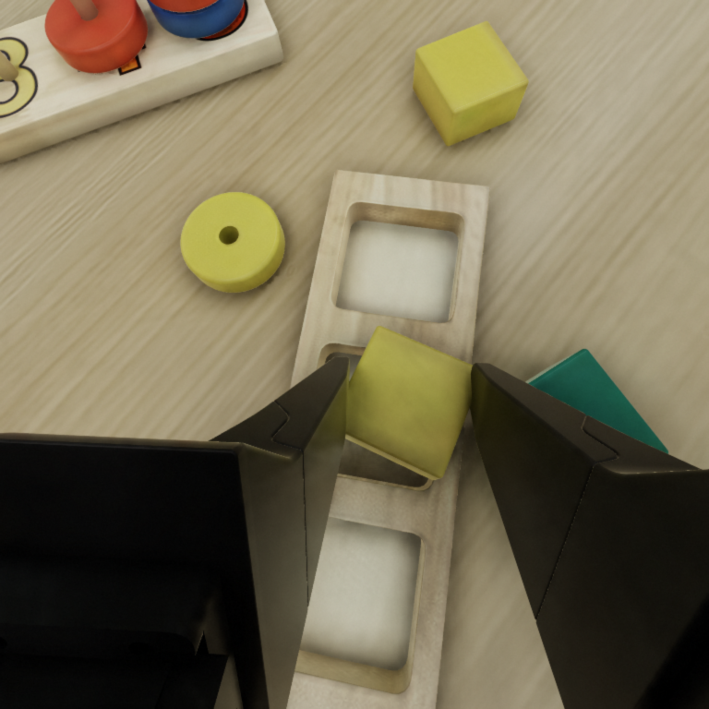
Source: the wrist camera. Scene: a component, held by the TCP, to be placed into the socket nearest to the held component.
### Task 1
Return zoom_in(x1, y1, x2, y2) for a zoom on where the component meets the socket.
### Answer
zoom_in(230, 260, 580, 610)
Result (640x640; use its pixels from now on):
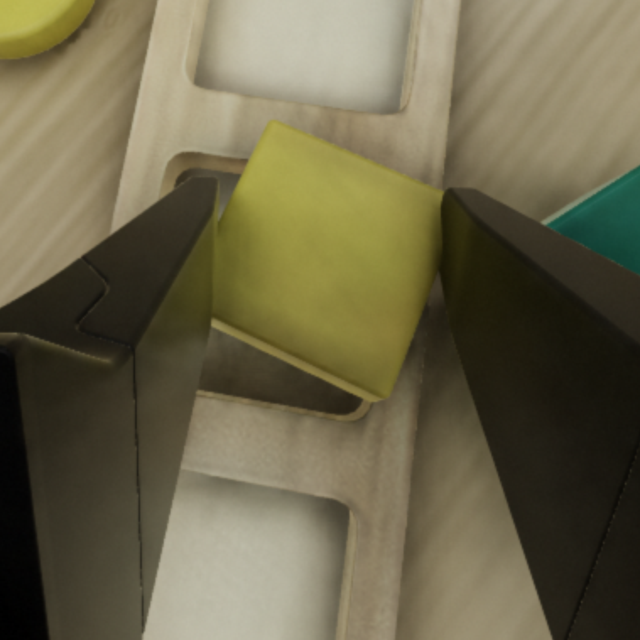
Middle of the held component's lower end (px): (317, 265)
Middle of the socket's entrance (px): (264, 279)
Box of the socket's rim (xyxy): [122, 147, 400, 427]
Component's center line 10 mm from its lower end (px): (325, 249)
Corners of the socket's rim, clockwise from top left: (168, 147), (400, 182), (370, 427), (122, 381)
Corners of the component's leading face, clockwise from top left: (267, 141), (447, 219), (374, 405), (182, 313)
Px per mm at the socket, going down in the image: 6.1
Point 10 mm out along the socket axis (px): (263, 273)
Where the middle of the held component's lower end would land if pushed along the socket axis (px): (316, 269)
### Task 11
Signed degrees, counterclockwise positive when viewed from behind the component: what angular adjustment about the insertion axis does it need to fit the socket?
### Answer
+15
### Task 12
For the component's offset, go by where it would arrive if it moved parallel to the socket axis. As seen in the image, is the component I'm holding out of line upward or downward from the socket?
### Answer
upward
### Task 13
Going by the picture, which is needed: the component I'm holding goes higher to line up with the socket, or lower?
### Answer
lower
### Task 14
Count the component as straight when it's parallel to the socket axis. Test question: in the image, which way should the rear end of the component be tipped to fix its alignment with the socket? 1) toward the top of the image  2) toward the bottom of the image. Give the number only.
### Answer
2
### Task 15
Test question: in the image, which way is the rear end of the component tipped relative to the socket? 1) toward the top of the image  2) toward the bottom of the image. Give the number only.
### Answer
1
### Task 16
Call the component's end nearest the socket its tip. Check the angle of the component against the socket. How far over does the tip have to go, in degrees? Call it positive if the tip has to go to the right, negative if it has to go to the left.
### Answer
+3°
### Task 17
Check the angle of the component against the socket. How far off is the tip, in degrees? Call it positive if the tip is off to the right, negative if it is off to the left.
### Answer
-3°
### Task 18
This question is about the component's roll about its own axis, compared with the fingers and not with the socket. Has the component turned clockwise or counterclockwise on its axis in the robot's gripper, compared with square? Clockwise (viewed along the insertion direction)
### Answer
Clockwise
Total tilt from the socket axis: 7°
